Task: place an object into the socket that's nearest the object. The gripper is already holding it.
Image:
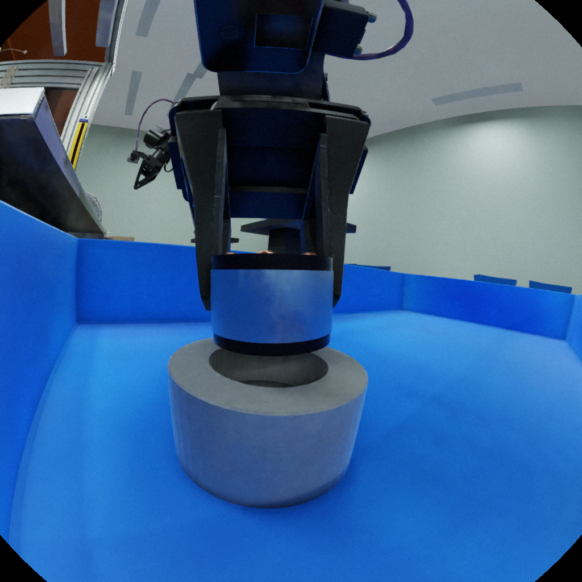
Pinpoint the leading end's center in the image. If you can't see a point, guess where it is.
[271, 337]

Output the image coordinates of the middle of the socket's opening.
[268, 361]

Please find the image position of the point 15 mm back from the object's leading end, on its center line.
[272, 288]

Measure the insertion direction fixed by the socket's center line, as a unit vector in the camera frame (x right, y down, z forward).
[-0.09, 0.99, 0.08]

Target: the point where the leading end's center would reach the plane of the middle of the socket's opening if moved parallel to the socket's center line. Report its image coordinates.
[270, 360]

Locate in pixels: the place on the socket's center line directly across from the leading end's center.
[270, 338]

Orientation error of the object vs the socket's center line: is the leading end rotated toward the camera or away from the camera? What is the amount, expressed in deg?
Toward, 1°

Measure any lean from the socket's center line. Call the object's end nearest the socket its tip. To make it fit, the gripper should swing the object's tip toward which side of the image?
Left

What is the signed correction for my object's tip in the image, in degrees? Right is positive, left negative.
-4°

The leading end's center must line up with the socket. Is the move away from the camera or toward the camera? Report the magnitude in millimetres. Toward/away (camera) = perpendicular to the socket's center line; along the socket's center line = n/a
Toward, 0.1 mm
